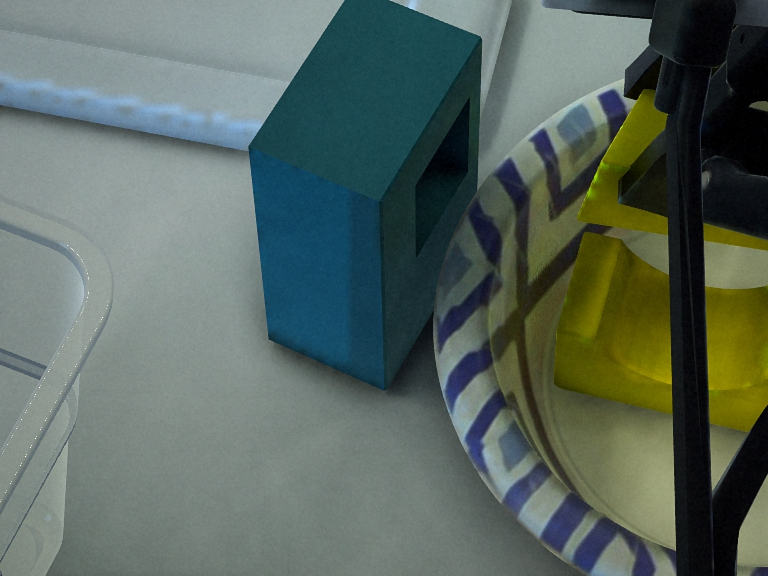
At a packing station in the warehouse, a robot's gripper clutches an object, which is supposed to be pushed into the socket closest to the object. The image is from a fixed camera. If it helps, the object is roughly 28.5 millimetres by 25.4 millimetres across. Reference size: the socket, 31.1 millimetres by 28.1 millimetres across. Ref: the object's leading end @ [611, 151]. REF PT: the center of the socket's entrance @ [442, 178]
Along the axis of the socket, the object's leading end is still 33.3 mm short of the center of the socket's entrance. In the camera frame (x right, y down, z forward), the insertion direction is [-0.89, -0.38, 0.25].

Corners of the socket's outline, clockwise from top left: [470, 96], [467, 171], [415, 259], [415, 185]
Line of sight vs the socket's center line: 76°
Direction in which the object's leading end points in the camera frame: [-0.87, -0.48, 0.11]
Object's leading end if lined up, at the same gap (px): [571, 232]
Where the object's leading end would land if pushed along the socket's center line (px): [482, 99]
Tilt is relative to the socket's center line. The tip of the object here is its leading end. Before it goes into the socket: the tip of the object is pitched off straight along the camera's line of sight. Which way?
Toward the lens
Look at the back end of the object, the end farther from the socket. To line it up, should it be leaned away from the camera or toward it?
Toward it
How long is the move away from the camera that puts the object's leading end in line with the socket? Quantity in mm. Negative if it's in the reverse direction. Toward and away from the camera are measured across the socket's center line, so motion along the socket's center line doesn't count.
-7.0
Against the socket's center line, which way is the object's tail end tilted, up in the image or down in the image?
Down
